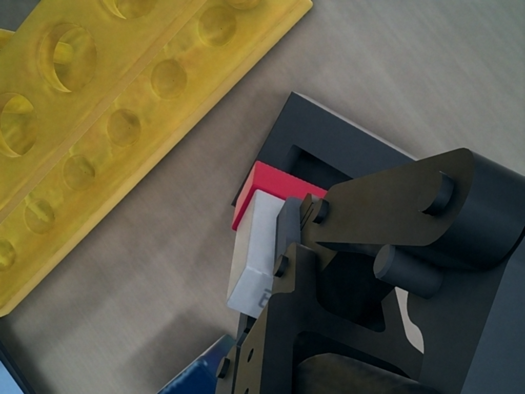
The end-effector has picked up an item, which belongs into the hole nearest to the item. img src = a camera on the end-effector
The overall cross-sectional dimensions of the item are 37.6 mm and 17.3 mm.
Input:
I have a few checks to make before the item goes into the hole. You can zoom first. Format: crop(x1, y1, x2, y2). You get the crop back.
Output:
crop(200, 100, 420, 320)
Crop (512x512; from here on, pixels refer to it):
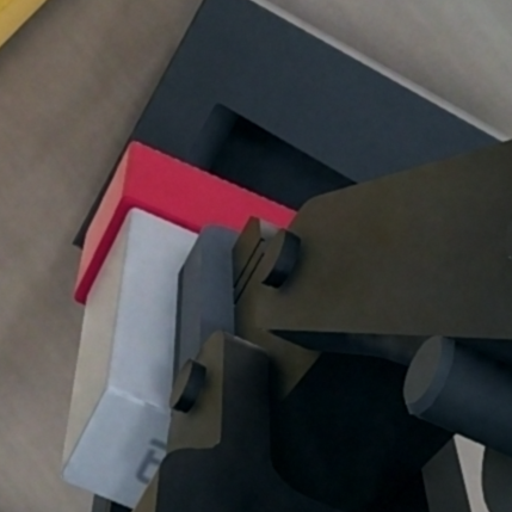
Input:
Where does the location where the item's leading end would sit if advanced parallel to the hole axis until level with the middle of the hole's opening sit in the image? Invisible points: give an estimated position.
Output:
(258, 220)
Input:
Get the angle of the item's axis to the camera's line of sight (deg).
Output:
24.9°
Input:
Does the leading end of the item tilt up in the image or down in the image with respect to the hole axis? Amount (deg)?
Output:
Up, 18.3°
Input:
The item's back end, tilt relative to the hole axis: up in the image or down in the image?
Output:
Down
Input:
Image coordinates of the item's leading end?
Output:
(222, 237)
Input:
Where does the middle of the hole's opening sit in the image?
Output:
(289, 210)
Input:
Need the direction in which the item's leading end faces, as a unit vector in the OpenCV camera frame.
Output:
[0.04, -0.41, 0.91]
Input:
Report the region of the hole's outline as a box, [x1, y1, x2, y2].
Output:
[162, 101, 423, 321]
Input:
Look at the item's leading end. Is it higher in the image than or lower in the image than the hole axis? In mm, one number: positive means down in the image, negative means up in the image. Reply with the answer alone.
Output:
1.8
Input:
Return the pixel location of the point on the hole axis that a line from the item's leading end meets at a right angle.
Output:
(257, 226)
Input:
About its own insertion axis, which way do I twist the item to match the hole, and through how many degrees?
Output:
Clockwise, through 1.9 degrees.
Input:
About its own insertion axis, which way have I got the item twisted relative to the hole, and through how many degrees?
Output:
Counterclockwise, through 1.9 degrees.
